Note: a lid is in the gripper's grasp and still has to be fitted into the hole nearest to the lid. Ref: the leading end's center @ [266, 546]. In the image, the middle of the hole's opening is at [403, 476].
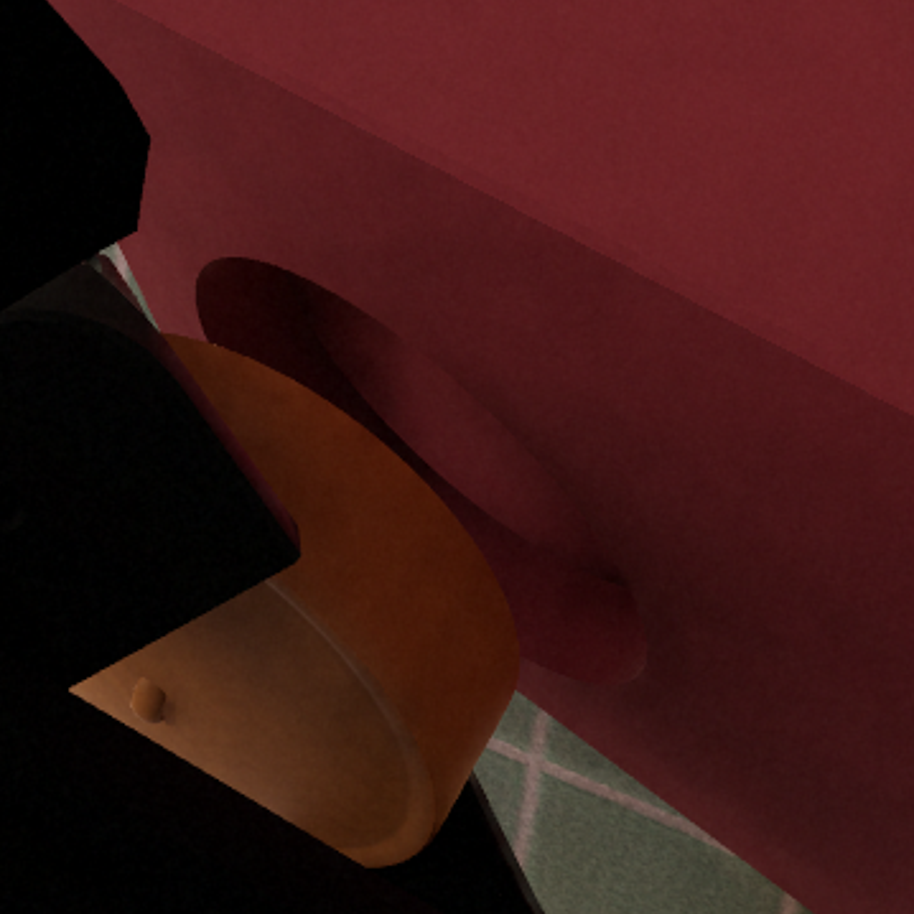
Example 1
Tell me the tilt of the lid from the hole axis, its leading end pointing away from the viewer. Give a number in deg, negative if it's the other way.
16

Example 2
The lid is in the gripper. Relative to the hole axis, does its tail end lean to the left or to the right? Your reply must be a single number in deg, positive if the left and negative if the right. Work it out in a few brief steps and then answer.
Leading end at [266, 546]
20 mm back along its center line: [160, 687]
If it were straight, that would be at [137, 683]
The difference has a component of 19.9 px to the right
At about 9.72 px/mm, that's 19.9 / 9.72 = 2.0 mm
Its tail end leans asin(2.0 / 20) = 6° that way, so its leading end points to the left
Answer: -6

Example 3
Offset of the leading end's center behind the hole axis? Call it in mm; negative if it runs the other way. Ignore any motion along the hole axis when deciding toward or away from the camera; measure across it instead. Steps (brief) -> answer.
Leading end at [266, 546], hole at [403, 476]
Gap along the axis ≈ 17.3 mm
Pushed straight in, it lands at [369, 437]
Its miss has a component of 5.2 px toward the viewer
Scale that way ≈ 2.62 px/mm
Offset = 5.2 / 2.62 = 2.0 mm
Answer: -2.0

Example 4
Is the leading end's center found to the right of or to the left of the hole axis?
left
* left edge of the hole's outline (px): [196, 280]
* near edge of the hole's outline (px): [479, 403]
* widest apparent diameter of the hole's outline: 594 px
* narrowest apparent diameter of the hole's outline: 179 px
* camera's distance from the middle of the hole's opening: 17.3 cm
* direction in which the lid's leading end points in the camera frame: [0.52, -0.59, 0.62]
